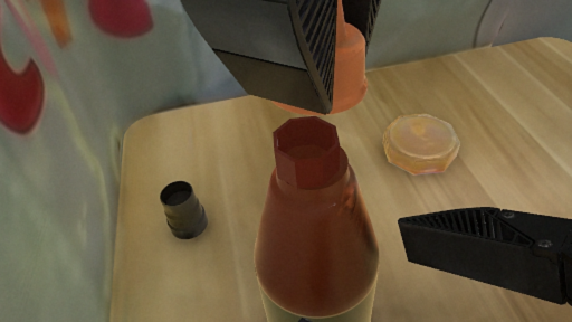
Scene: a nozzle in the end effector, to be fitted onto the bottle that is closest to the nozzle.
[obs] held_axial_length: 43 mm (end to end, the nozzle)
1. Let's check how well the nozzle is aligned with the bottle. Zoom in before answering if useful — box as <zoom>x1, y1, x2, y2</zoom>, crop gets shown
<zoom>250, 20, 410, 180</zoom>
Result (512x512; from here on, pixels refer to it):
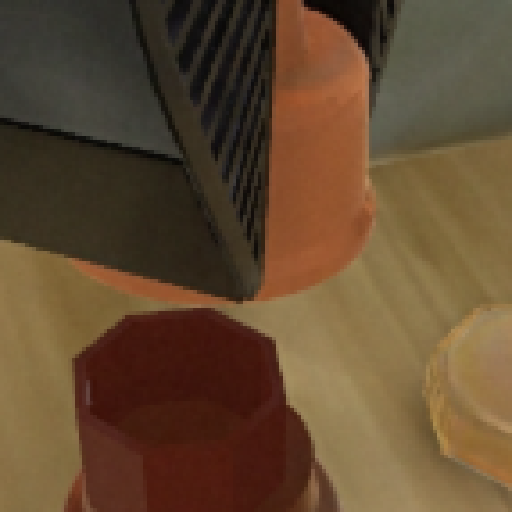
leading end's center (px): (210, 216)
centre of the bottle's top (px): (177, 377)
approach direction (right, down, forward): [0.08, 0.69, 0.72]
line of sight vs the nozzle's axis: 59°
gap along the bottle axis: 22.1 mm
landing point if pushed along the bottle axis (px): (214, 377)
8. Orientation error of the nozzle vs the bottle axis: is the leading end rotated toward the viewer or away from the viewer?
toward
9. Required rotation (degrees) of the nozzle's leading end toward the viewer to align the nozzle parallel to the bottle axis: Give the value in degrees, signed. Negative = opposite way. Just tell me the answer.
-6
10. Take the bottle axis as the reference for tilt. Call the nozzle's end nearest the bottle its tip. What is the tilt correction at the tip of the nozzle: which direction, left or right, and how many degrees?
Right, 2°
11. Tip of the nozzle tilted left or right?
Left
